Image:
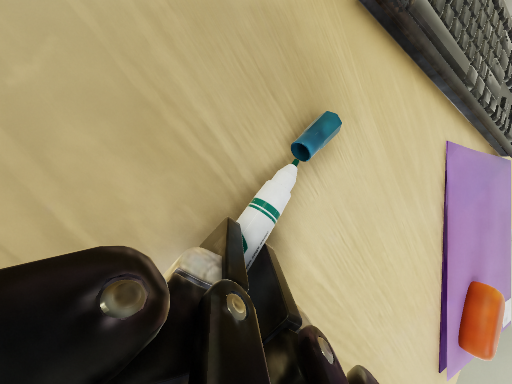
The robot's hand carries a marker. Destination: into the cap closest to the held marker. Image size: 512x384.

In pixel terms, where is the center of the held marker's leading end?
(298, 159)

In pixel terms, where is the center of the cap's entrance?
(300, 152)

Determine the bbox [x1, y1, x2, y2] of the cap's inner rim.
[291, 142, 309, 160]

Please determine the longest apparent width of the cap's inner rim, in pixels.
21 px

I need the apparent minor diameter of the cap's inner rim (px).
14 px

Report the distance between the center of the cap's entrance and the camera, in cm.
10.4 cm

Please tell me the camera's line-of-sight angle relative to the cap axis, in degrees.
52 degrees

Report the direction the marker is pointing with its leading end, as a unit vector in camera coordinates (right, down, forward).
[0.55, -0.77, 0.33]

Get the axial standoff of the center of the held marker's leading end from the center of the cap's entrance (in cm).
0.36 cm

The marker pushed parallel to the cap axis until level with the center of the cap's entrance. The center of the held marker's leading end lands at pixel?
(301, 156)

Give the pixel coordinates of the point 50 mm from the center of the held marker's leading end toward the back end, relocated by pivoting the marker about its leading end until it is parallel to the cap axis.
(239, 218)

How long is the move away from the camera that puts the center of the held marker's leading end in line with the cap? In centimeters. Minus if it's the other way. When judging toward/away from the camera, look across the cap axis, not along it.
-0.17

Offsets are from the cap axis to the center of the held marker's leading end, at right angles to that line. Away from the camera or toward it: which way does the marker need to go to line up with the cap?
toward

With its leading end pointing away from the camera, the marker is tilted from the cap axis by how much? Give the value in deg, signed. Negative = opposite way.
1
